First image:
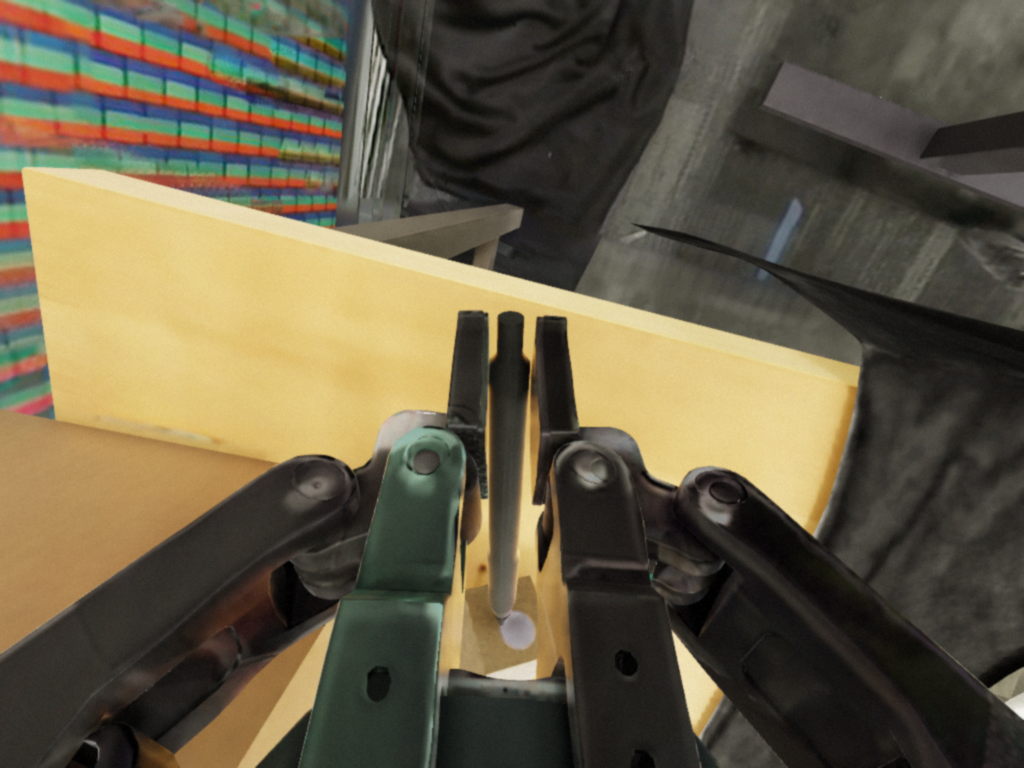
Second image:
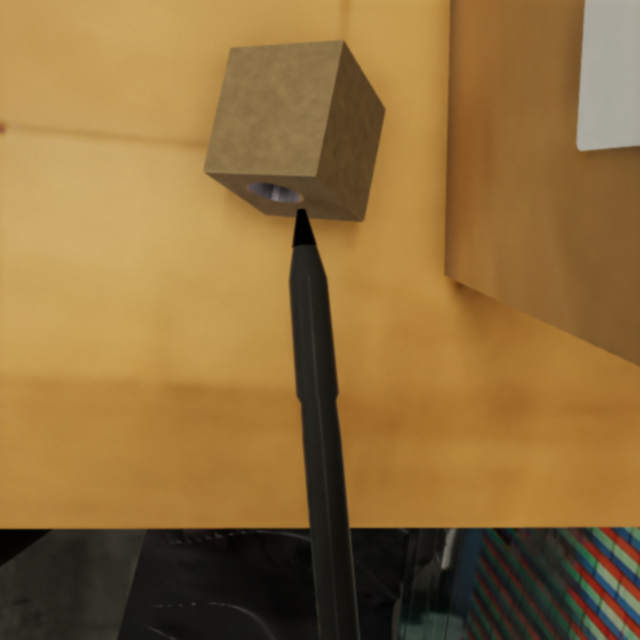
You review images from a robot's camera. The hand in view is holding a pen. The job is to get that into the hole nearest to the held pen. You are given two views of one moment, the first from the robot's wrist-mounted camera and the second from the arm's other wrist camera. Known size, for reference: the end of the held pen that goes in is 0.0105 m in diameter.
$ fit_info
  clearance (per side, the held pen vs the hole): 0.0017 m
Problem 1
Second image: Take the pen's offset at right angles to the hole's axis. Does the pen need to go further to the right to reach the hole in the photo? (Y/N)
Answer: N
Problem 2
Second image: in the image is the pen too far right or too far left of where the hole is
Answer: too far right
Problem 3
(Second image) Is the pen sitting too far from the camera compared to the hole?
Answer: No
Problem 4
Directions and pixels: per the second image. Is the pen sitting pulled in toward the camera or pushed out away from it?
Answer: Pulled in toward the camera, 1 mm.
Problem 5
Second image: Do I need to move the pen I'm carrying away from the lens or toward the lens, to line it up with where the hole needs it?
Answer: I need to move it away from the lens.
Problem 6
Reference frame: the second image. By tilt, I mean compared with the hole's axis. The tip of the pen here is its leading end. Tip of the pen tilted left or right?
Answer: Left
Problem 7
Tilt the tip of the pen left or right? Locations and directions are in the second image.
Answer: Right
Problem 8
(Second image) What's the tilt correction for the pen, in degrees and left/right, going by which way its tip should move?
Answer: 16° right
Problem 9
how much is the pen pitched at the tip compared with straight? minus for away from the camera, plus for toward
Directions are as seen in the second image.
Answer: +2°
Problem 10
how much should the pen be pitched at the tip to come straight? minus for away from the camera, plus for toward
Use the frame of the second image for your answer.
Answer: -2°
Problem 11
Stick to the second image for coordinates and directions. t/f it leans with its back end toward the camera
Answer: false
